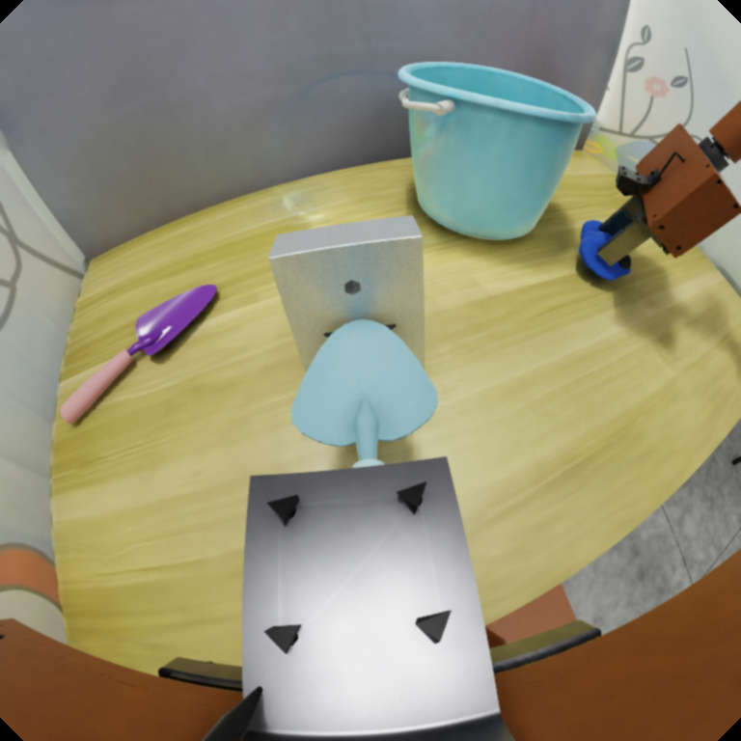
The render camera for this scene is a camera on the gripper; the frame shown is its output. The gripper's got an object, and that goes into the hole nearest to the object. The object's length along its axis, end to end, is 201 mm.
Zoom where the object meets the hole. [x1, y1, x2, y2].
[200, 250, 480, 530]
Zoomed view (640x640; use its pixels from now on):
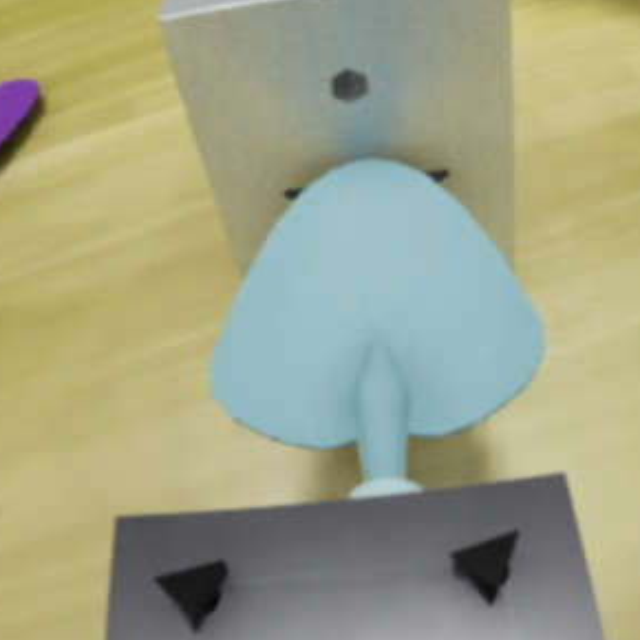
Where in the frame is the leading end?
(363, 161)
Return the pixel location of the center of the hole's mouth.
(367, 194)
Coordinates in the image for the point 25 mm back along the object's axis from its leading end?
(368, 223)
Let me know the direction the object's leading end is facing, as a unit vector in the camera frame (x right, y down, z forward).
[-0.07, -0.73, 0.68]
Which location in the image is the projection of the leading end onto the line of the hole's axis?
(367, 194)
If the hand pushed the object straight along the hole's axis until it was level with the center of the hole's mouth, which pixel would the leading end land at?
(363, 161)
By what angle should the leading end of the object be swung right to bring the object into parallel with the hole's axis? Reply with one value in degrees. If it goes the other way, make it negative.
1
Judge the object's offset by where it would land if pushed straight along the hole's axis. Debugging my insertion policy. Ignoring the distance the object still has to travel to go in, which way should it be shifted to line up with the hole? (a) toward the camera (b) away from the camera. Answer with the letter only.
b
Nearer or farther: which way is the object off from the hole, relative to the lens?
Nearer
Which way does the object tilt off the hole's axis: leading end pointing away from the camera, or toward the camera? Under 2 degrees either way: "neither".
neither
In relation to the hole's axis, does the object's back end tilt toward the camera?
No
